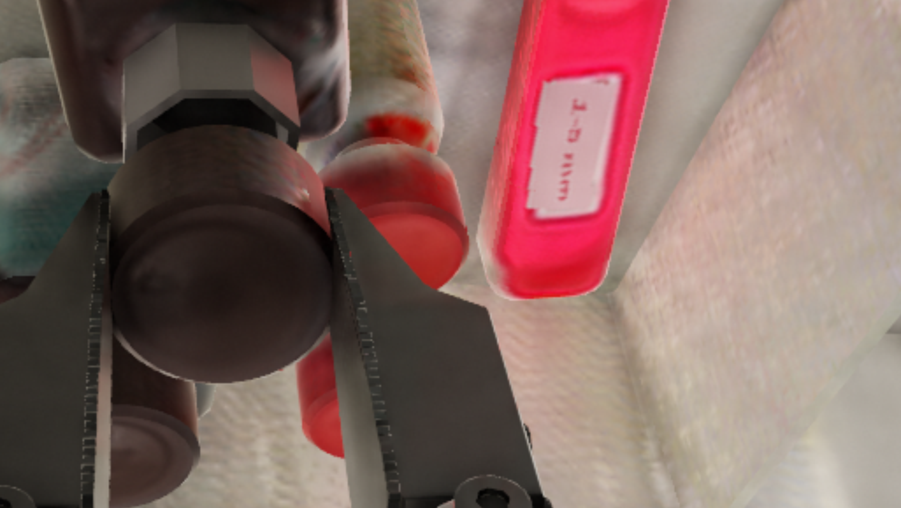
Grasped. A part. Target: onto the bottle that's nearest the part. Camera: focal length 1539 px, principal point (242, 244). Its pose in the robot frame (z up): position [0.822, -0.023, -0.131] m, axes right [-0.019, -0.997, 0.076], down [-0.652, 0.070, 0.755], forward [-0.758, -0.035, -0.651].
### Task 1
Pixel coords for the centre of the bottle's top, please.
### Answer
(211, 153)
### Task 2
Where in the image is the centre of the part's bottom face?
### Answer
(215, 220)
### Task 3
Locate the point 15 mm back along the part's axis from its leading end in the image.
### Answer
(220, 297)
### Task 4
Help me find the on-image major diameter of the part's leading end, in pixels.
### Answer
229 px
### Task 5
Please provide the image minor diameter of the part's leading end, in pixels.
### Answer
189 px
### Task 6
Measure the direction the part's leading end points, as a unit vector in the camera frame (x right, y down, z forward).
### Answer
[-0.06, -0.58, 0.81]
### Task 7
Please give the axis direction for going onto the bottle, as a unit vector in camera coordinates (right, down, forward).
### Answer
[-0.08, -0.76, 0.65]
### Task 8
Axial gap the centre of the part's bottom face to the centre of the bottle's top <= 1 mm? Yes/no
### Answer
no
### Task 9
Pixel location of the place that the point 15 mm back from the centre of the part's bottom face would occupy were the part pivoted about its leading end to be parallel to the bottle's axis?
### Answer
(223, 320)
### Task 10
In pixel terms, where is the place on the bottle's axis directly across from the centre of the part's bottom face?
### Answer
(216, 208)
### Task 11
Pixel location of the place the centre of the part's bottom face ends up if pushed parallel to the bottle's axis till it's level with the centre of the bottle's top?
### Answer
(210, 165)
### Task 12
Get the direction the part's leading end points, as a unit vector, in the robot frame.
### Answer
[-0.24, -0.01, -0.97]
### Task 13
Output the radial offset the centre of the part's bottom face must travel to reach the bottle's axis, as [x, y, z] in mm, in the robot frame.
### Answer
[2.2, -0.2, 0.0]
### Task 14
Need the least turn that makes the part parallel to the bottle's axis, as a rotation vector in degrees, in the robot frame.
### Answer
[1, -14, 0]
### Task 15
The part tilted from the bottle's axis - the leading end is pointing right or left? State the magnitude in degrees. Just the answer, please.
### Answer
0°
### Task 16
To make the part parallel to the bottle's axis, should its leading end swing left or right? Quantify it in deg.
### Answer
0°
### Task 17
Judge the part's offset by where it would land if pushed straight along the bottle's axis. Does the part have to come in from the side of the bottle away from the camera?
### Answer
Yes
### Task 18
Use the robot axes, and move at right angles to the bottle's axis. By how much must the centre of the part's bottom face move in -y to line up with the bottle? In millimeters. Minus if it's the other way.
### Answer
0
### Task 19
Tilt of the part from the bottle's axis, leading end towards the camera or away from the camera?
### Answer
away
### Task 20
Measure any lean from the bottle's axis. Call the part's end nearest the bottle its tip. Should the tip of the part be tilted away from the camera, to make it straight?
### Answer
No
